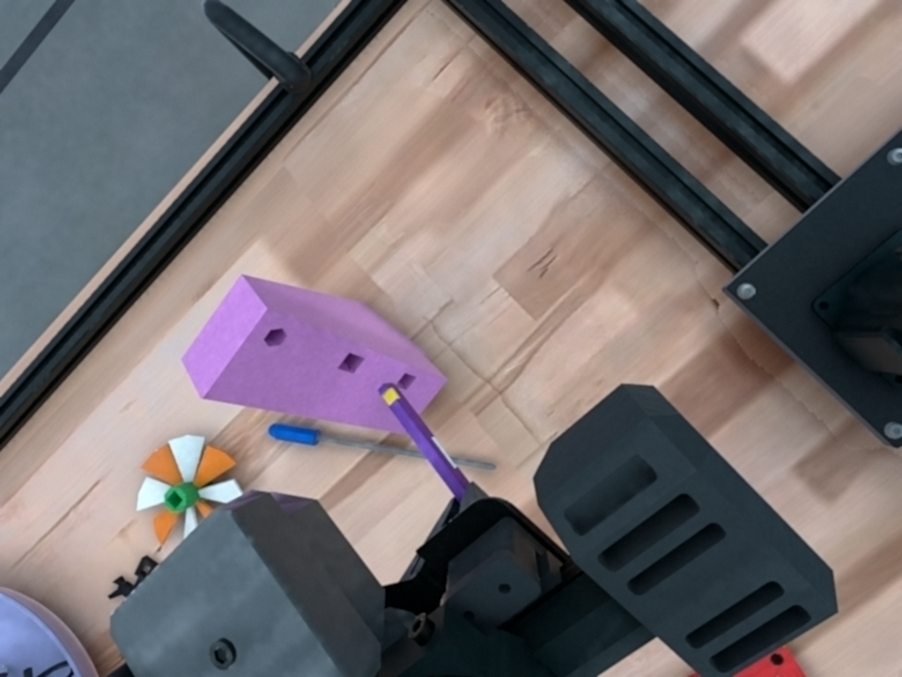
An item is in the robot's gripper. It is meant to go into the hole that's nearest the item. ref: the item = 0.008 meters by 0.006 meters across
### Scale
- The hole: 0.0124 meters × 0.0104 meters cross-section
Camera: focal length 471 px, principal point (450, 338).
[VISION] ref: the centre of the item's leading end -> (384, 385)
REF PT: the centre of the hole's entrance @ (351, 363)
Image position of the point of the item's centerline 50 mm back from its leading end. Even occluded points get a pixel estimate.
(449, 471)

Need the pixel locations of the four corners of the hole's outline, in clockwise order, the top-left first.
(349, 352), (365, 358), (353, 373), (337, 368)

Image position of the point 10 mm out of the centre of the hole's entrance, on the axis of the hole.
(361, 375)

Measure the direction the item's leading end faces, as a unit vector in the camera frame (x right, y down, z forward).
[-0.61, -0.73, 0.31]

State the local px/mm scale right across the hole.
2.0

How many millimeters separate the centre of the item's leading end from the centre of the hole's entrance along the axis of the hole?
26.7 mm

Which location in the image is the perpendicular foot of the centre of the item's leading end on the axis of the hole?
(379, 396)

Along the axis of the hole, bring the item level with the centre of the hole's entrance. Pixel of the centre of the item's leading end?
(356, 352)

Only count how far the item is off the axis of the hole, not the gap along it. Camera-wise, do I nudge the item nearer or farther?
farther

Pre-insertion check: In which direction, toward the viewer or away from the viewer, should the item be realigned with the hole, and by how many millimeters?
Away from the viewer, 4.0 mm

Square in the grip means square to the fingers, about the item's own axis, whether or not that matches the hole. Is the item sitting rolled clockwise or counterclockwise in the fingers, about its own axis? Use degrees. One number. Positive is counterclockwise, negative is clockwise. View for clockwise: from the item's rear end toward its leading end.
6

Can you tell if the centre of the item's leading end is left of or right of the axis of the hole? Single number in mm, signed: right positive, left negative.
5.1

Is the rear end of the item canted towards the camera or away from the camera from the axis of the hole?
away

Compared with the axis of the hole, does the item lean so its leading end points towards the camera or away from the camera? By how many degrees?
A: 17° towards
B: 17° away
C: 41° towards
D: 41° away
A

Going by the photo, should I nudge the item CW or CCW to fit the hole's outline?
Nudge it 9° CW.

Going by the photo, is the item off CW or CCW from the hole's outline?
It's off 9° CCW.
